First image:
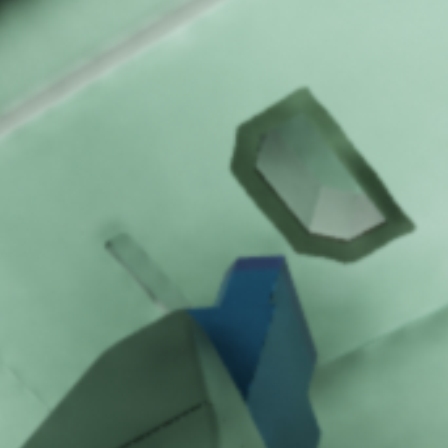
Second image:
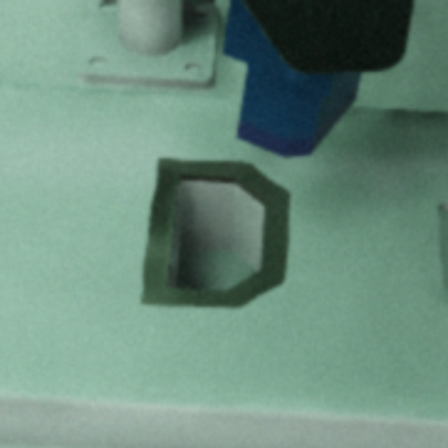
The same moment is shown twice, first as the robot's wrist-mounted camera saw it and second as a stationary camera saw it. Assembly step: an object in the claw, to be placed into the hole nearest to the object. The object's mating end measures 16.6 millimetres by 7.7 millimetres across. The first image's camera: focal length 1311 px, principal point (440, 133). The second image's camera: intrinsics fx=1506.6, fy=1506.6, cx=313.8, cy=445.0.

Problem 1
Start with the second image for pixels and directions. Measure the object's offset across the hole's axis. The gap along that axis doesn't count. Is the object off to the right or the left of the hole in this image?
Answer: The right
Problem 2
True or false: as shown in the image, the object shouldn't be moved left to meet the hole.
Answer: False
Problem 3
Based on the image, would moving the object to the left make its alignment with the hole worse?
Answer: No
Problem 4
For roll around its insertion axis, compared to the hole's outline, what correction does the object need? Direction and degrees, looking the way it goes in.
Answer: Counterclockwise 21°
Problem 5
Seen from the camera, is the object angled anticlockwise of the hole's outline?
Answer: No
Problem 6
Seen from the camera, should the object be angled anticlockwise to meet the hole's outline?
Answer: Yes
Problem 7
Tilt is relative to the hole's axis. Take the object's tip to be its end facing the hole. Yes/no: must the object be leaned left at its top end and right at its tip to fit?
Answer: yes
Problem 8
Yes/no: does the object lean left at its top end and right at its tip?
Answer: no
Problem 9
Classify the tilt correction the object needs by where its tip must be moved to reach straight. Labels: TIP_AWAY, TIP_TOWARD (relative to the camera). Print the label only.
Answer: TIP_AWAY
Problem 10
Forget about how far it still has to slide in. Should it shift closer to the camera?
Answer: Yes
